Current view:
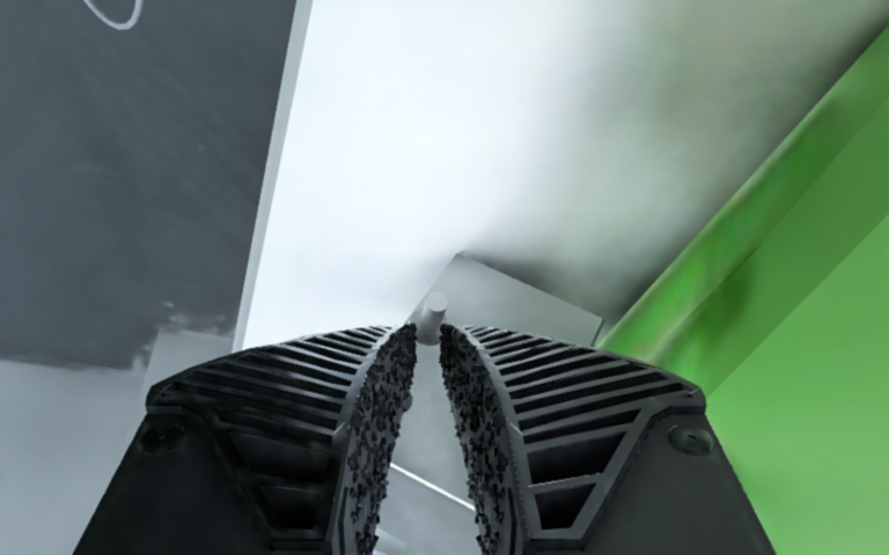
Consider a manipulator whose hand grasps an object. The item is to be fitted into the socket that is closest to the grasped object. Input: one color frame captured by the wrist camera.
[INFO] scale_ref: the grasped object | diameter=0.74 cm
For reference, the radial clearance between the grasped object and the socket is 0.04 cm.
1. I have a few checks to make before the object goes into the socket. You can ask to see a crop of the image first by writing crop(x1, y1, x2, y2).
crop(310, 230, 530, 450)
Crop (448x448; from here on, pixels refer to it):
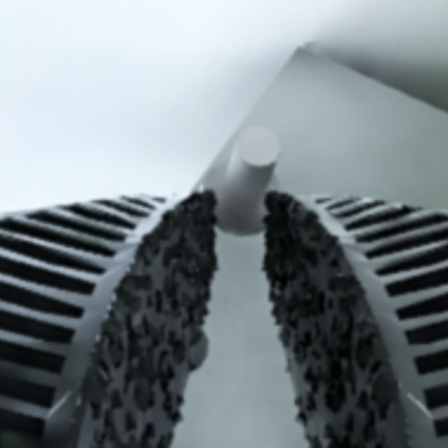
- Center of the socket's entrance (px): (169, 343)
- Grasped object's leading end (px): (239, 204)
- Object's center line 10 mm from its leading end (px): (256, 151)
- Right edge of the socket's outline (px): (208, 351)
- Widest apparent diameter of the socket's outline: 80 px
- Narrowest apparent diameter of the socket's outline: 64 px
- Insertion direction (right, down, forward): [-0.16, 0.70, 0.69]
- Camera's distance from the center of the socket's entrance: 16.0 cm
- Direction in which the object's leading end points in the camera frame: [-0.17, 0.51, 0.85]
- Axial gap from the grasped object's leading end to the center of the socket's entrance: 25.6 mm
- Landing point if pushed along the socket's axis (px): (202, 368)
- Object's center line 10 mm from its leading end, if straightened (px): (256, 128)
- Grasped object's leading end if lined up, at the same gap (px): (201, 178)
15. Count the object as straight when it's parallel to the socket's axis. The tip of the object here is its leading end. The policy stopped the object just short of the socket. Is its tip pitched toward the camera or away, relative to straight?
Its tip is pitched away from the camera.
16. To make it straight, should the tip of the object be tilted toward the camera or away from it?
The tip should be tilted 14° toward the camera.
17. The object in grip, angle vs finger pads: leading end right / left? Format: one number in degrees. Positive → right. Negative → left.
-8
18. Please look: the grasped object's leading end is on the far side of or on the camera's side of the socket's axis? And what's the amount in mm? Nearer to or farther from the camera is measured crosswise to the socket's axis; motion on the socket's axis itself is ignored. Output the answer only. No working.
Camera's side, 2.2 mm
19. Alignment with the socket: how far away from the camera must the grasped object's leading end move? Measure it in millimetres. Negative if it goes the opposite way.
2.2
